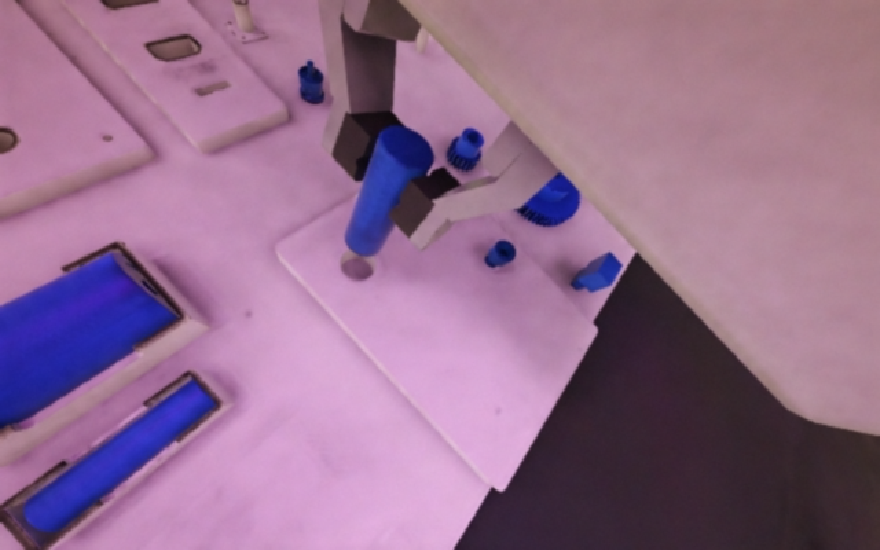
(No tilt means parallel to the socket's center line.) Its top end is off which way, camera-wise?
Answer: Away from the camera.
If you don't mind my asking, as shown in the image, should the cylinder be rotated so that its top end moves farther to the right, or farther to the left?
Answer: Its top end should move 7° farther to the left.
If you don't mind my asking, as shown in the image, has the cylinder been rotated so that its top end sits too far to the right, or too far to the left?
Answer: Its top end sits 7° too far to the right.
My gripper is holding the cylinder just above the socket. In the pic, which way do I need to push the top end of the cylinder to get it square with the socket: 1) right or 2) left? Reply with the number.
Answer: 2
